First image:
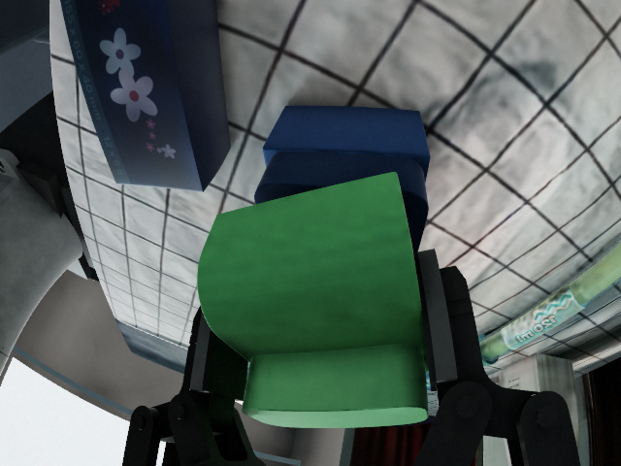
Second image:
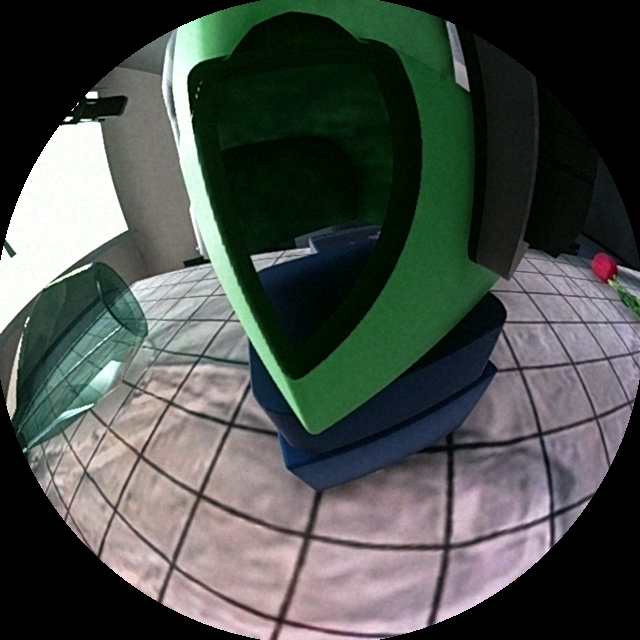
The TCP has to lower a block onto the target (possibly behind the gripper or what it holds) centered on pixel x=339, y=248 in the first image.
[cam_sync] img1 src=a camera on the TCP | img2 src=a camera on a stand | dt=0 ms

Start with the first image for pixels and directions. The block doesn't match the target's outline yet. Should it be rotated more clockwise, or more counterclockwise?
It should be rotated more clockwise.

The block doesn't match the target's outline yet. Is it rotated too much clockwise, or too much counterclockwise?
It's rotated too much counterclockwise.

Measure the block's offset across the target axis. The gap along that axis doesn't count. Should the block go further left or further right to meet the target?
right

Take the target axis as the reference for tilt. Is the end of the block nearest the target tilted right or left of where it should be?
left

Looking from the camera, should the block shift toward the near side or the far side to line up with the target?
Near side

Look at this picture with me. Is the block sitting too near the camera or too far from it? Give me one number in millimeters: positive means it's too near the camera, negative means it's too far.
-0.9 mm

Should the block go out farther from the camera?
No

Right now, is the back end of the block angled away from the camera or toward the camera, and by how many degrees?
Toward the camera, 3 degrees
